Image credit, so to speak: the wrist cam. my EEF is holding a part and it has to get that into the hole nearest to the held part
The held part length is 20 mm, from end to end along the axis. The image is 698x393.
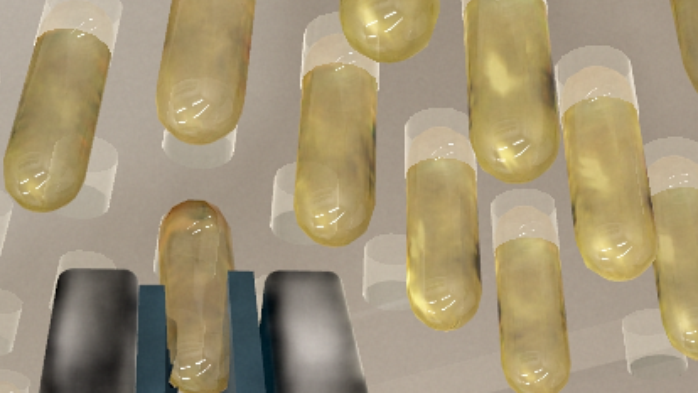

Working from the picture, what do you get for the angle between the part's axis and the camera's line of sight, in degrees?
40°

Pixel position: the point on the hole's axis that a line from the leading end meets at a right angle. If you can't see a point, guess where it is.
(190, 198)

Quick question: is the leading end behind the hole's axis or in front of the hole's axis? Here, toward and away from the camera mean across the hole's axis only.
Behind

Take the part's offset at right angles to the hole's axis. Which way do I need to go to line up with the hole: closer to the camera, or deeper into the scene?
Closer to the camera.

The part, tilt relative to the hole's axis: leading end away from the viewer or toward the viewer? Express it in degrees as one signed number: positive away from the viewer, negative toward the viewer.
18

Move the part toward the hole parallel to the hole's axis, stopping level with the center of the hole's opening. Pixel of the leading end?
(200, 161)

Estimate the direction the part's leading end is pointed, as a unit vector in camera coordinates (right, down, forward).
[-0.11, -0.52, 0.85]

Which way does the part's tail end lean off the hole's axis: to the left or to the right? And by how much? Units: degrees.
Right, 7°

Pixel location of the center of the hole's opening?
(198, 148)

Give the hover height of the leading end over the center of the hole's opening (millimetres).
5 mm
